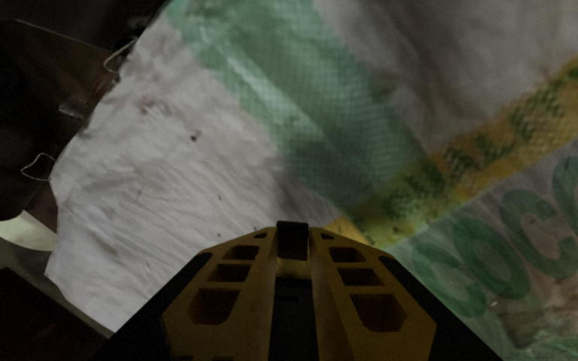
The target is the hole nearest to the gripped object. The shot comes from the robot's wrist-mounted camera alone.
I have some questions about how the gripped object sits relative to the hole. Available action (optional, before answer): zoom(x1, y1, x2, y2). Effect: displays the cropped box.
zoom(210, 190, 350, 330)
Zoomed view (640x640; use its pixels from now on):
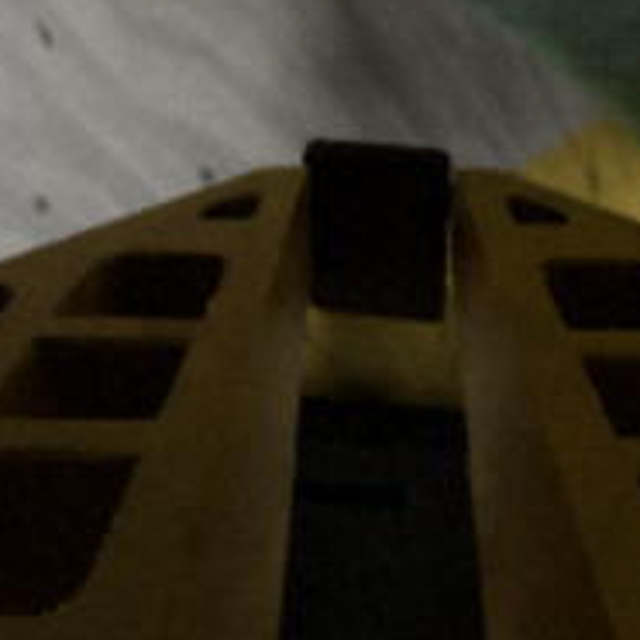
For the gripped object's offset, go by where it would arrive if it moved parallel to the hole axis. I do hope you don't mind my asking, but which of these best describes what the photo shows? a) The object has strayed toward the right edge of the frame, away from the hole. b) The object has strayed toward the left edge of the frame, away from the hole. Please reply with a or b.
a
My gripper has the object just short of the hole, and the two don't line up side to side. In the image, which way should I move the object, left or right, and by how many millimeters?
Left, 4.5 mm
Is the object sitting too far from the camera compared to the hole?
Yes
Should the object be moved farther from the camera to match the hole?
No
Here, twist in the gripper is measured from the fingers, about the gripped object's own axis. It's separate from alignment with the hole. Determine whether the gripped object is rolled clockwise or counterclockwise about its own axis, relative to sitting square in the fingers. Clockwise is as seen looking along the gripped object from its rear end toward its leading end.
Clockwise
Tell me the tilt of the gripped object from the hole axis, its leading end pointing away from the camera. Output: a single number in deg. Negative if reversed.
-5.3
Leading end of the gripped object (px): [377, 311]
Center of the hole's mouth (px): [343, 494]
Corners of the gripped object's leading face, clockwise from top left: [312, 297], [445, 312], [444, 325], [309, 310]
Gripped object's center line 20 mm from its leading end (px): [376, 178]
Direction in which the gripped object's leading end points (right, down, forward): [0.01, 0.91, 0.42]
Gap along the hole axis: 31.6 mm
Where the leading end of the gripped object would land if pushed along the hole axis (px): [376, 459]
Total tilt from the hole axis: 5.3 degrees
